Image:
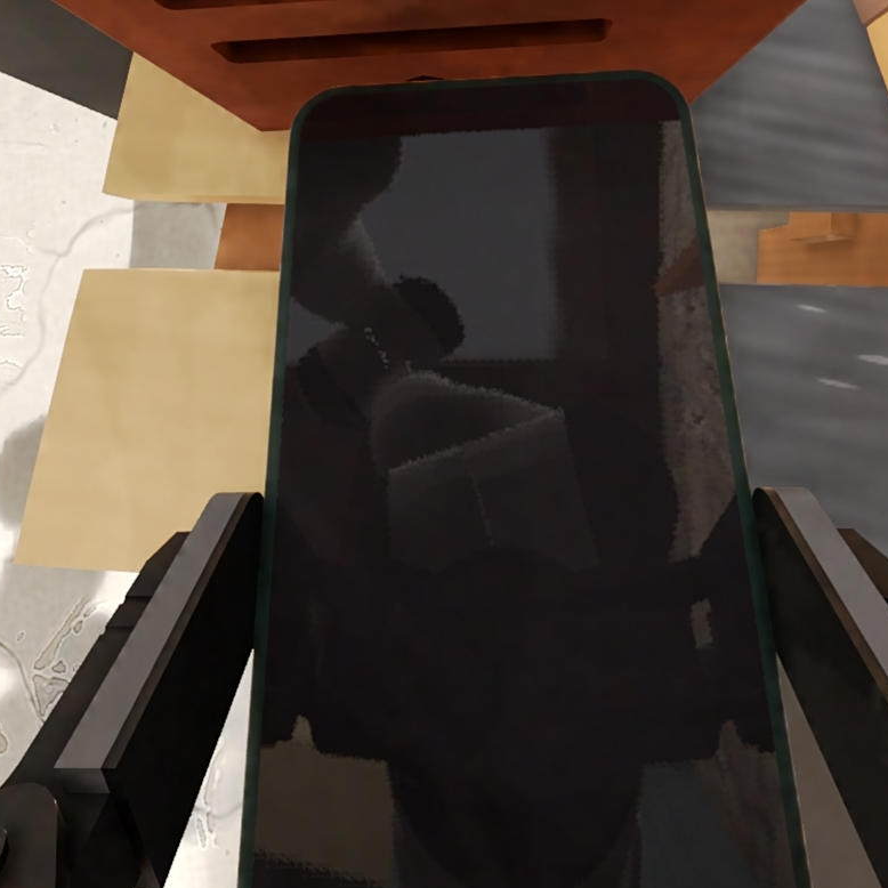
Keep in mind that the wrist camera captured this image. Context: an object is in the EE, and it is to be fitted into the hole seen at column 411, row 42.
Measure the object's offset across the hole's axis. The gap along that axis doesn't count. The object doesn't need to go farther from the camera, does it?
No, it doesn't.
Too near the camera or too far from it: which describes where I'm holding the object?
Too far from it.
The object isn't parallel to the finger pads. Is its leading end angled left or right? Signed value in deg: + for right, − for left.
-0.1
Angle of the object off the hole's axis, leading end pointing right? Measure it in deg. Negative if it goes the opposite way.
0.9
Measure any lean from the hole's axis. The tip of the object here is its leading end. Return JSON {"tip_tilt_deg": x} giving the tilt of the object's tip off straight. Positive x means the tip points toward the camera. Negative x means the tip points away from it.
{"tip_tilt_deg": -7.3}
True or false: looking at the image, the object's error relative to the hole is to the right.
True
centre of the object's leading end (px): (485, 84)
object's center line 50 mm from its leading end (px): (495, 327)
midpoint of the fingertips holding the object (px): (503, 510)
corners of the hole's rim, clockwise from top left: (205, 42), (615, 17), (604, 41), (231, 64)
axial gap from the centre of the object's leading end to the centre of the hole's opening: 8.9 mm
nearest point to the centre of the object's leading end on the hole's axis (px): (412, 82)
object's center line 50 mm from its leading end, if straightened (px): (497, 326)
